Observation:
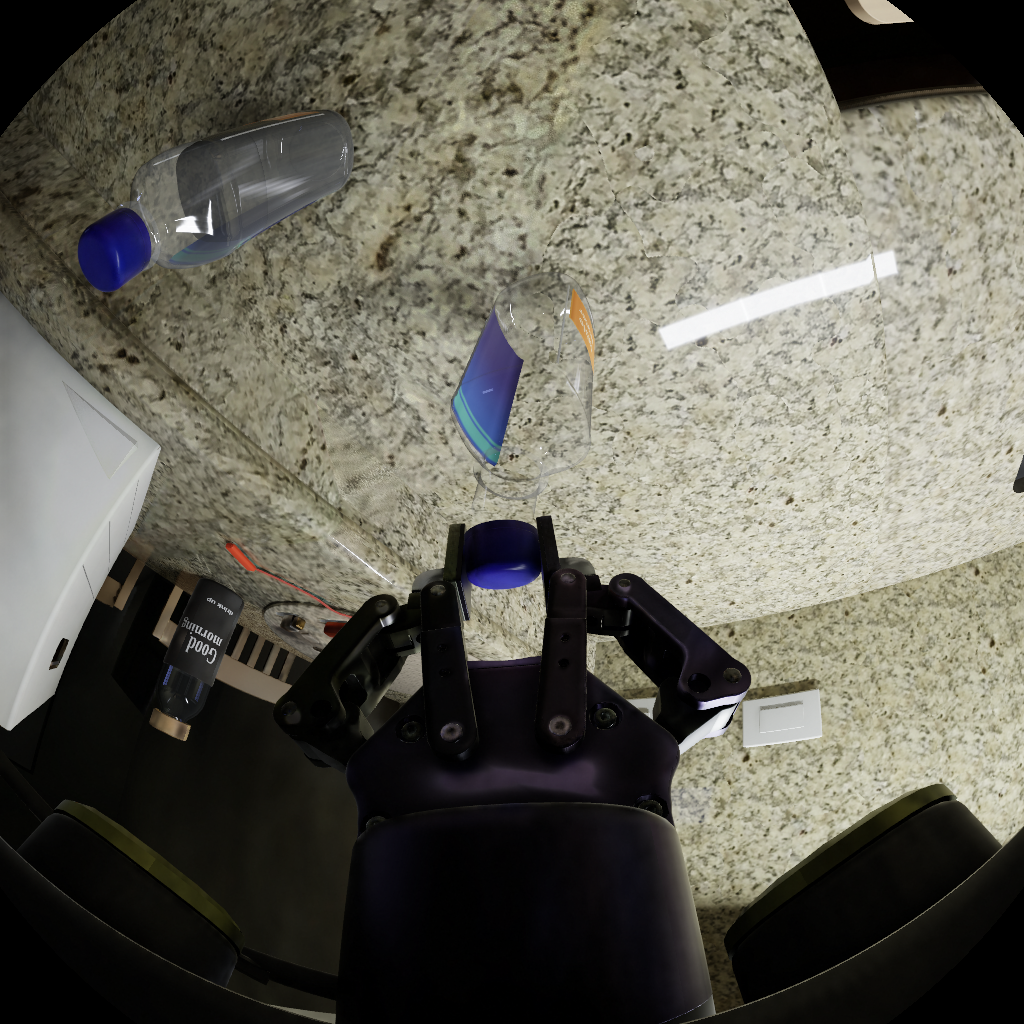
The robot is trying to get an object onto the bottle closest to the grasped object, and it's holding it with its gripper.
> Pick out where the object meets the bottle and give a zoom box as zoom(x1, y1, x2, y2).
zoom(400, 410, 630, 640)
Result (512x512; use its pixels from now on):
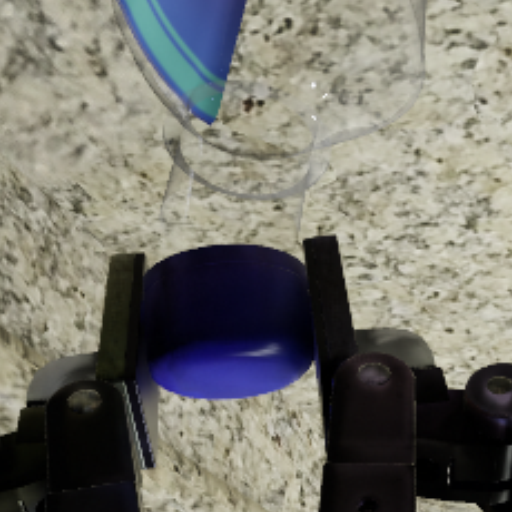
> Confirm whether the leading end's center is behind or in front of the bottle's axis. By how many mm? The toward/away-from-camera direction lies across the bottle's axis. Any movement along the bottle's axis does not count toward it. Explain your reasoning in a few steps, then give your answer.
Leading end at (224, 279), bottle at (244, 152)
Gap along the axis ≈ 23.6 mm
Pushed straight on, it lands at (244, 181)
Its miss has a component of 28.9 px away from the viewer
Scale that way ≈ 3.27 px/mm
Offset = 28.9 / 3.27 = 8.8 mm
So: behind, 8.8 mm
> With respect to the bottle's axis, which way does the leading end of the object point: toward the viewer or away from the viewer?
toward
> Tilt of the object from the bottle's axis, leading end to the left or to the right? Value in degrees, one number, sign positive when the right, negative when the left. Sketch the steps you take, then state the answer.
Leading end at (224, 279)
10 mm back along its center line: (227, 330)
If it were straight, that would be at (214, 325)
The difference has a component of 14.3 px to the right
At about 5.58 px/mm, that's 14.3 / 5.58 = 2.6 mm
Its rear end leans asin(2.6 / 10) = 15° that way, so its leading end points to the left
So: -15
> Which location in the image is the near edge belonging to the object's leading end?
(235, 242)
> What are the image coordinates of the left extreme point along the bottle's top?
(167, 135)
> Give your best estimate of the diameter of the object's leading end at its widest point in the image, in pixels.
167 px
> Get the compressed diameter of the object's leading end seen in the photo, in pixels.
69 px
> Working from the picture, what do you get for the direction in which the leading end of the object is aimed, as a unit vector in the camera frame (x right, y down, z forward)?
[-0.08, -0.88, 0.46]
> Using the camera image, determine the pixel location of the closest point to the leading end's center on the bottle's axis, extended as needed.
(223, 252)
